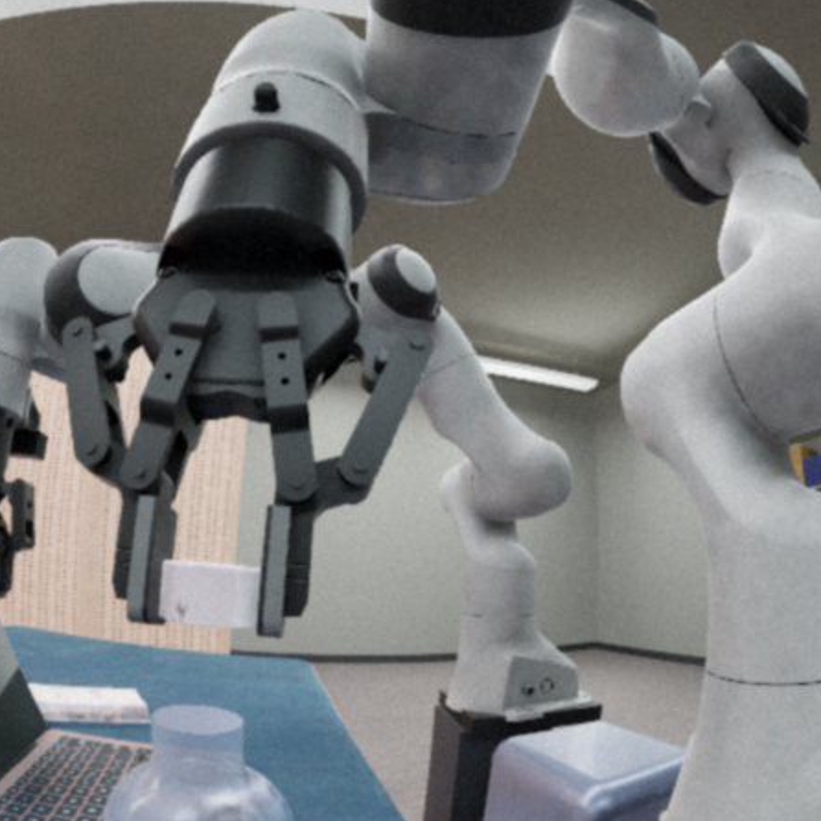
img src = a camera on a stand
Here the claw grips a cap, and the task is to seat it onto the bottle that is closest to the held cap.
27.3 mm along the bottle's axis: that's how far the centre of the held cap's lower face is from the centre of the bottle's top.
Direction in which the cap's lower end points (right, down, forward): [-0.07, 0.98, -0.20]
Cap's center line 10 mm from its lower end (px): (213, 587)
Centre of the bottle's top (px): (197, 718)
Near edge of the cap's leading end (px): (211, 627)
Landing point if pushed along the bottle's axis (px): (207, 703)
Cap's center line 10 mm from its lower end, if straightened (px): (212, 587)
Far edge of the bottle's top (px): (198, 705)
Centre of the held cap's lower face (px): (211, 619)

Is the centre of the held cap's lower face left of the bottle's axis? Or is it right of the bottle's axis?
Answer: Right

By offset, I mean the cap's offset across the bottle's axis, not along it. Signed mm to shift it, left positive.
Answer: 3 mm
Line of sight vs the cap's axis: 82°

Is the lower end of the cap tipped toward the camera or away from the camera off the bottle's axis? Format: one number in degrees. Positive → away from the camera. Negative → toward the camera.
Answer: 1

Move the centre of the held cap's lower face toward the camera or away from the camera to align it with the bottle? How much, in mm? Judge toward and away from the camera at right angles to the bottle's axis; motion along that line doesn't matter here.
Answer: 15 mm toward

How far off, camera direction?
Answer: 15 mm too far from the camera.
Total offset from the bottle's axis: 16 mm
